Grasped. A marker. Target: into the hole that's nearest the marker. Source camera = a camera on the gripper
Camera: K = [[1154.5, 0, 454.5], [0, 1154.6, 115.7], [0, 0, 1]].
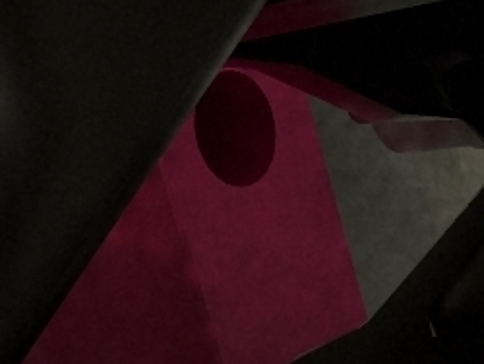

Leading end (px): (351, 111)
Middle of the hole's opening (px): (236, 128)
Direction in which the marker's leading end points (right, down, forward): [-0.80, 0.10, 0.60]
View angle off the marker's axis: 48 degrees
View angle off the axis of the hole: 48 degrees
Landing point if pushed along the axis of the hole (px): (276, 124)
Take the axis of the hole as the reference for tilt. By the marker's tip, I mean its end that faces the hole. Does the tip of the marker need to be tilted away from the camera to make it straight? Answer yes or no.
no
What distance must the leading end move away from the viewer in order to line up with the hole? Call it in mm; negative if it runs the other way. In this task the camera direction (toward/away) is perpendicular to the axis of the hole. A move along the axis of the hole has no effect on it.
-7
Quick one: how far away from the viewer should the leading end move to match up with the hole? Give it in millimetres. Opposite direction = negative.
-7
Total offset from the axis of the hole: 7 mm
